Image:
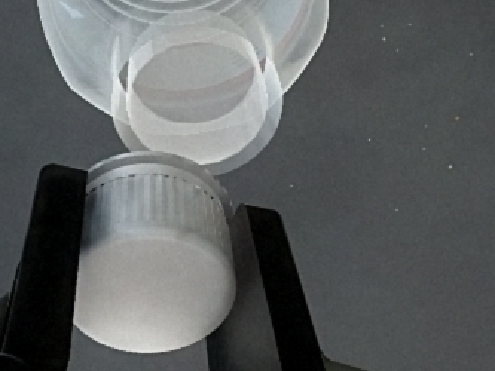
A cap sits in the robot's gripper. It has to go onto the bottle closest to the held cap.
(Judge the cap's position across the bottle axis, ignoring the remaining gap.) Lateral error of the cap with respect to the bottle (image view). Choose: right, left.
Left

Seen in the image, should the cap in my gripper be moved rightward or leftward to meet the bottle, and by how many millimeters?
Rightward, 9.1 mm

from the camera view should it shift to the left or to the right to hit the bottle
to the right

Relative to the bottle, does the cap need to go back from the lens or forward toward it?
Forward toward the lens, 16.4 mm.

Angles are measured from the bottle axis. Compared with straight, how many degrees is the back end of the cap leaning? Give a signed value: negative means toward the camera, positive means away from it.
+4.9°
